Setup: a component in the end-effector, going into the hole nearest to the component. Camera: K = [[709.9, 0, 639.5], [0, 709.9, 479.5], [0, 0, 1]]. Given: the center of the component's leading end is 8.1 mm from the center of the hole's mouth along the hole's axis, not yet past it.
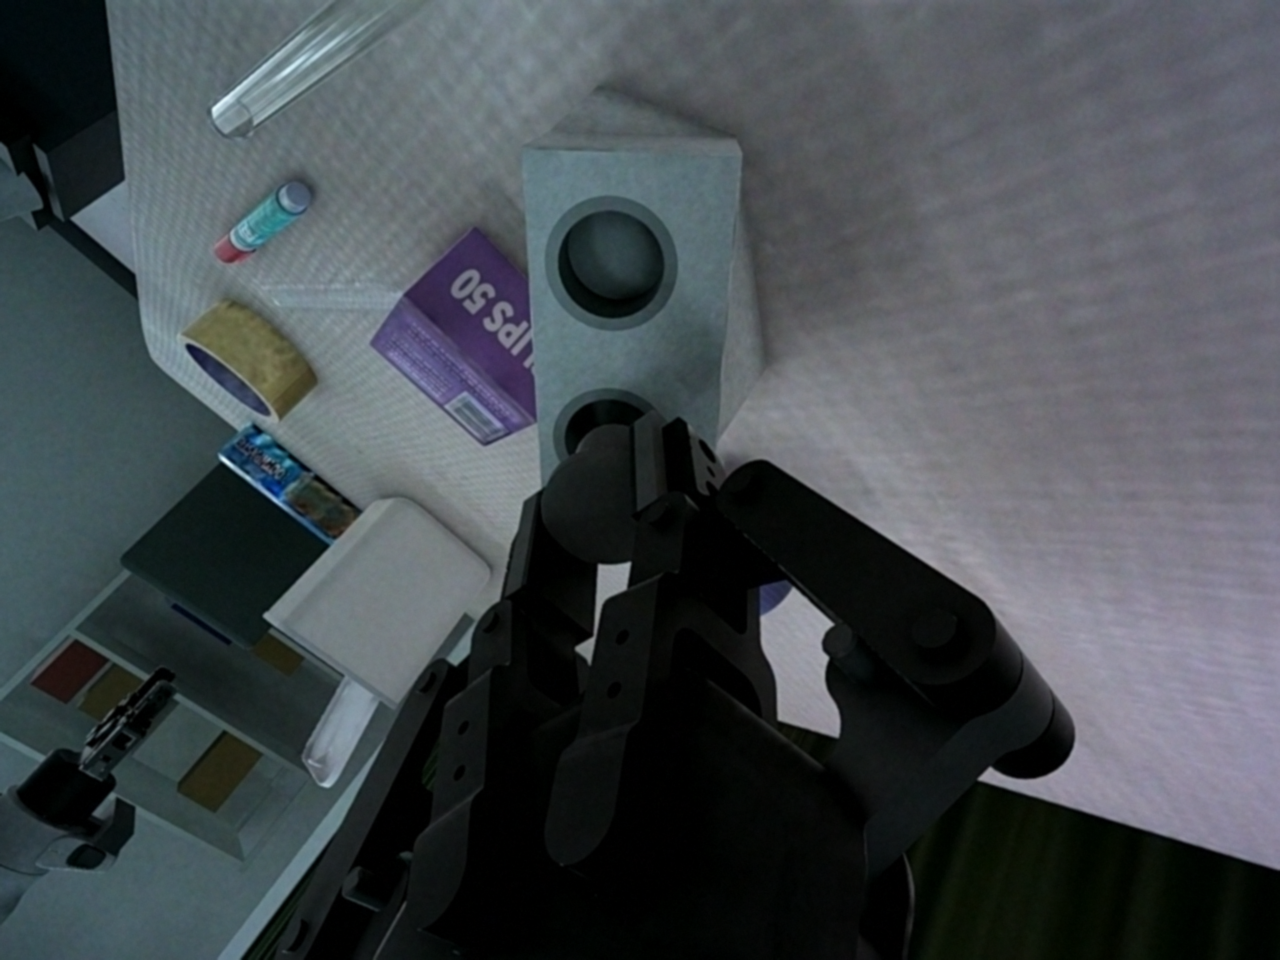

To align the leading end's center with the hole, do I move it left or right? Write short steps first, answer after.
Leading end at (616, 458), hole at (610, 441)
Gap along the axis ≈ 8.1 mm
Pushed straight in, it lands at (619, 443)
Its miss has a component of 8.7 px right
Scale that way ≈ 3.61 px/mm
Offset = 8.7 / 3.61 = 2.4 mm
=> left
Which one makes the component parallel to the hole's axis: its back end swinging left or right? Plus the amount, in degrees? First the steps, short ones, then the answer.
Leading end at (616, 458)
20 mm back along its center line: (608, 497)
If it were straight, that would be at (608, 498)
The difference has a component of 0.6 px left
At about 4.11 px/mm, that's 0.6 / 4.11 = 0.1 mm
Its back end leans asin(0.1 / 20) = 0° that way
=> 0°
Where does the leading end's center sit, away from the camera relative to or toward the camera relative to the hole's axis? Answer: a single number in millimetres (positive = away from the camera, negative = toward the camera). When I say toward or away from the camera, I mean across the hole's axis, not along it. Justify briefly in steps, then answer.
Leading end at (616, 458), hole at (610, 441)
Gap along the axis ≈ 8.1 mm
Pushed straight in, it lands at (619, 443)
Its miss has a component of 0.3 px away from the camera
Scale that way ≈ 3.17 px/mm
Offset = 0.3 / 3.17 = 0.1 mm
=> 0.1
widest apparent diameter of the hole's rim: 94 px
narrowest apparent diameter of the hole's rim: 82 px
